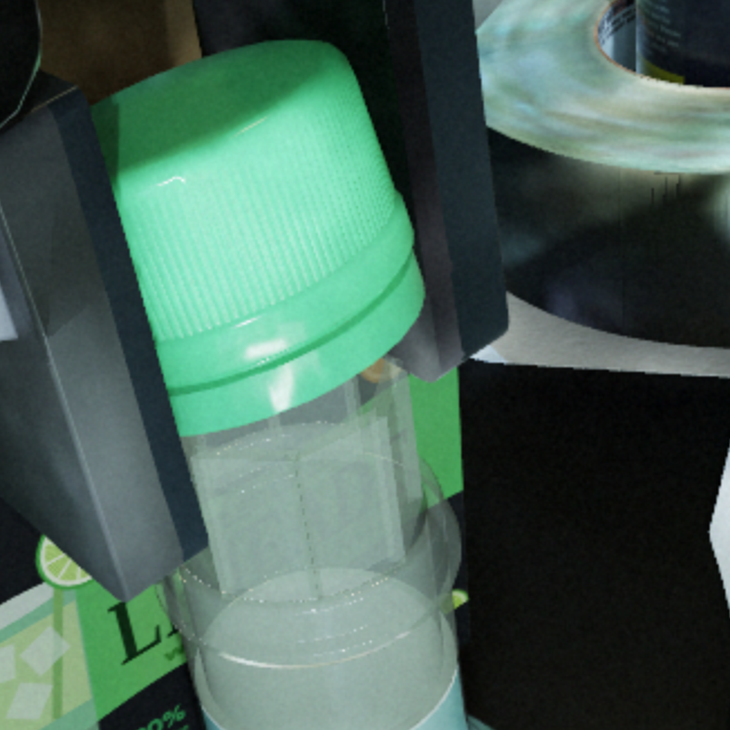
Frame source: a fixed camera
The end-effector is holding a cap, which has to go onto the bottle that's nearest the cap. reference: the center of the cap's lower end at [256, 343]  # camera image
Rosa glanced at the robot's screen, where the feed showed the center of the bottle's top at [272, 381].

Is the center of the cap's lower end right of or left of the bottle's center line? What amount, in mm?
0.6 mm left

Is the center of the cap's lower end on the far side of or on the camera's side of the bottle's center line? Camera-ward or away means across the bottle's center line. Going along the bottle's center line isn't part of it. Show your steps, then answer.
Bottom at [256, 343], bottle at [272, 381]
Gap along the axis ≈ 7.6 mm
Pushed straight on, it lands at [271, 425]
Its miss has a component of 43.3 px towards the camera
Scale that way ≈ 7.71 px/mm
Offset = 43.3 / 7.71 = 5.6 mm
=> camera's side

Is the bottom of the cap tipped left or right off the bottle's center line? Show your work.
Bottom at [256, 343]
10 mm back along its center line: [208, 221]
If it were straight, that would be at [234, 225]
The difference has a component of 25.2 px left
At about 14.49 px/mm, that's 25.2 / 14.49 = 1.7 mm
Its upper end leans asin(1.7 / 10) = 10° that way, so its bottom points right
=> right

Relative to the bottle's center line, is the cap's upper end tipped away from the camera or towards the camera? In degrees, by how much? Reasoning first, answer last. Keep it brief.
If it were straight, the cap would be seen about 56° from end-on
It's seen about 67° from end-on
Its upper end leans 67 - 56 = 11° away from the camera, so its bottom points towards the camera
=> 11° away

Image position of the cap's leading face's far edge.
[249, 278]

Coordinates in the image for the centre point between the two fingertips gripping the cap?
[241, 416]

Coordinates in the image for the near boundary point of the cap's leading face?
[264, 421]
